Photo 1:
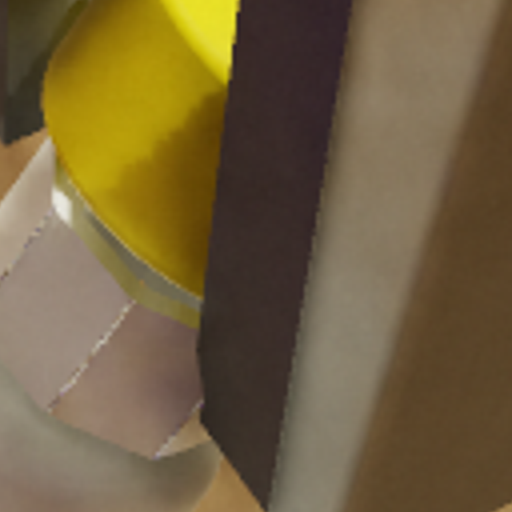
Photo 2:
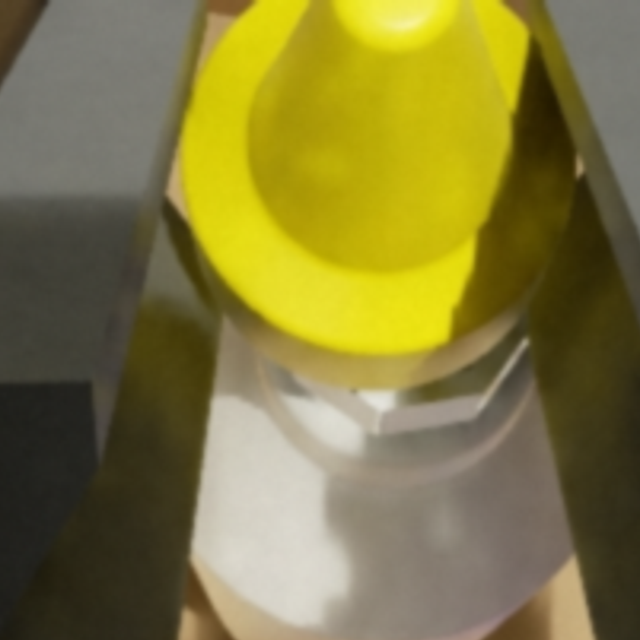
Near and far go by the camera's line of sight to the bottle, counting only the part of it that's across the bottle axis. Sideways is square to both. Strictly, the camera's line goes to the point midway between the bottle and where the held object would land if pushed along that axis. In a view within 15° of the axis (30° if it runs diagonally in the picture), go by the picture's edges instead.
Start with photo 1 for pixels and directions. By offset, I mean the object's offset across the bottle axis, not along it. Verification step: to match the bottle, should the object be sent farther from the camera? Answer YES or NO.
NO
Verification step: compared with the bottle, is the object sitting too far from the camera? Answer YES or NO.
YES
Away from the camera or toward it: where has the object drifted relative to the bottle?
Away from it
